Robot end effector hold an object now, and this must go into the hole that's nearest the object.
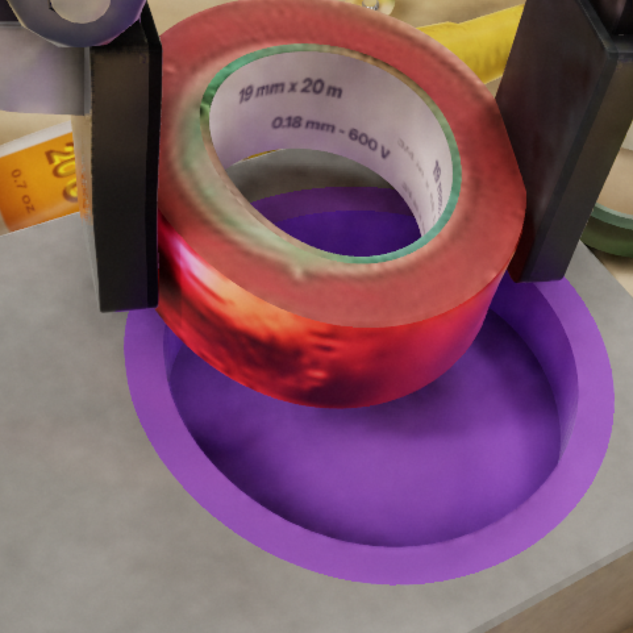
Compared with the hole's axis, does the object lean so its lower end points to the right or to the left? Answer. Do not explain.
Left

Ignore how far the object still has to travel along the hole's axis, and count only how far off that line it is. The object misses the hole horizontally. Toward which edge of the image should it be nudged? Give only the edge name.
right

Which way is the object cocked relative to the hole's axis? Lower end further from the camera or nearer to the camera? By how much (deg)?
7 degrees further

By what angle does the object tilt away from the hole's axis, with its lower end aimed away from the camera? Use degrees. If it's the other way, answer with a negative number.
+7

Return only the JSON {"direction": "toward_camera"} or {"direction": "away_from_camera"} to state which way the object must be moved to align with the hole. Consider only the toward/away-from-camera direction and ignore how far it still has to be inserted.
{"direction": "toward_camera"}

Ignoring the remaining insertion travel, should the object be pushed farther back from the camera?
No.
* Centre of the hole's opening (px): [375, 361]
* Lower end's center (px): [314, 241]
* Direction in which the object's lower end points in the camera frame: [-0.26, 0.46, 0.85]
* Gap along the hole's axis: 5 mm
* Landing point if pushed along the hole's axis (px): [312, 269]
